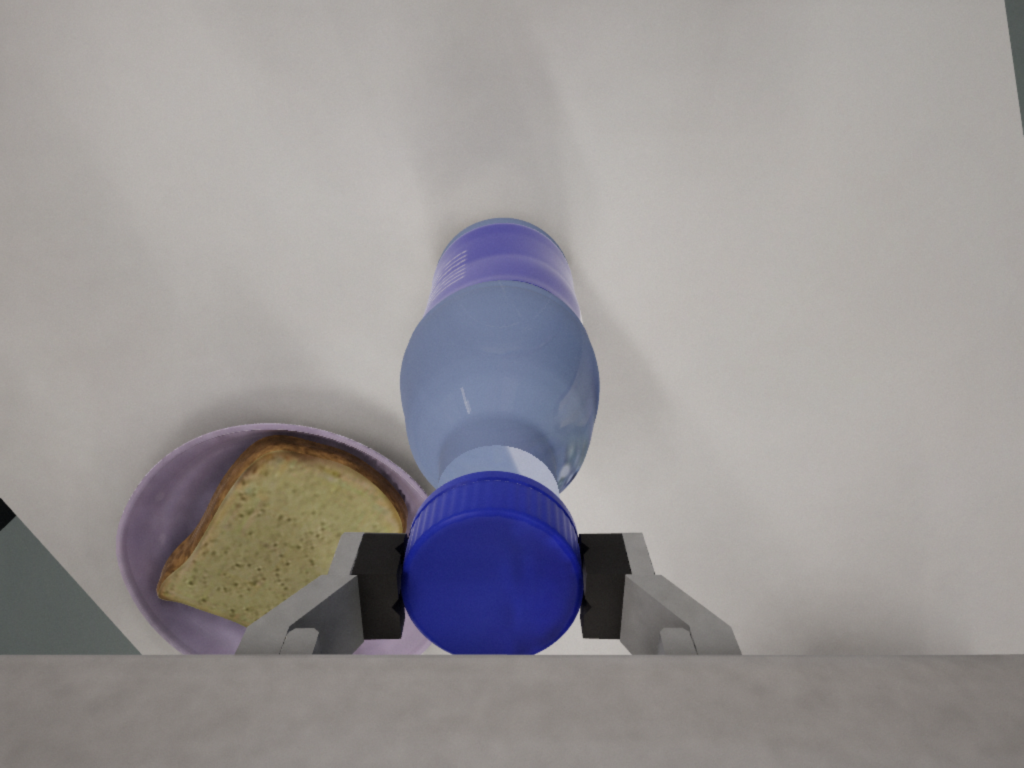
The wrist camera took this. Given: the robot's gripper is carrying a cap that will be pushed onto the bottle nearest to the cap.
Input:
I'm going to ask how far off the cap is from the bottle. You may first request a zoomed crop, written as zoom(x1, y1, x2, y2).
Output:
zoom(320, 320, 700, 700)
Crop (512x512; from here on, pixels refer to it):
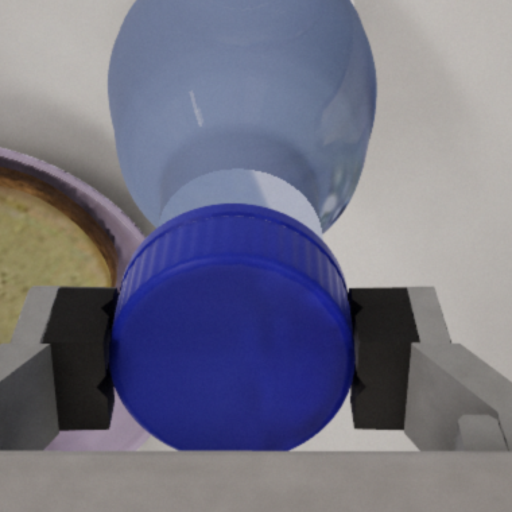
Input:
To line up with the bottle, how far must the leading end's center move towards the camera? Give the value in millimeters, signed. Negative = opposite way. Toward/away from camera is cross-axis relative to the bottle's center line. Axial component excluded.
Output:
-7
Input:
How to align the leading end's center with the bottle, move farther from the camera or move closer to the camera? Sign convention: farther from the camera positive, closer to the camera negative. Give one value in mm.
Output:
7
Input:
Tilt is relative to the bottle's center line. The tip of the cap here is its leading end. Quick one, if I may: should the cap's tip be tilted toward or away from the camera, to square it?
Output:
Toward
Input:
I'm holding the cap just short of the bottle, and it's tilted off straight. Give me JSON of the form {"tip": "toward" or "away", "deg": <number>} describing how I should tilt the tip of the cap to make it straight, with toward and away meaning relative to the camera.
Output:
{"tip": "toward", "deg": 6}
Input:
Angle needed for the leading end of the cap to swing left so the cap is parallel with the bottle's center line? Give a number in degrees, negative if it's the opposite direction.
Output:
1
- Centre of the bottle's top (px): [241, 240]
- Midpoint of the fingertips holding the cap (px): [233, 313]
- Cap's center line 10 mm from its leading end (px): [232, 337]
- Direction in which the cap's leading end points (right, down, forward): [0.00, -0.32, 0.95]
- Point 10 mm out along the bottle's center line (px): [240, 268]
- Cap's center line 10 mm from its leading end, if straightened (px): [233, 342]
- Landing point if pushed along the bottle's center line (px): [235, 212]
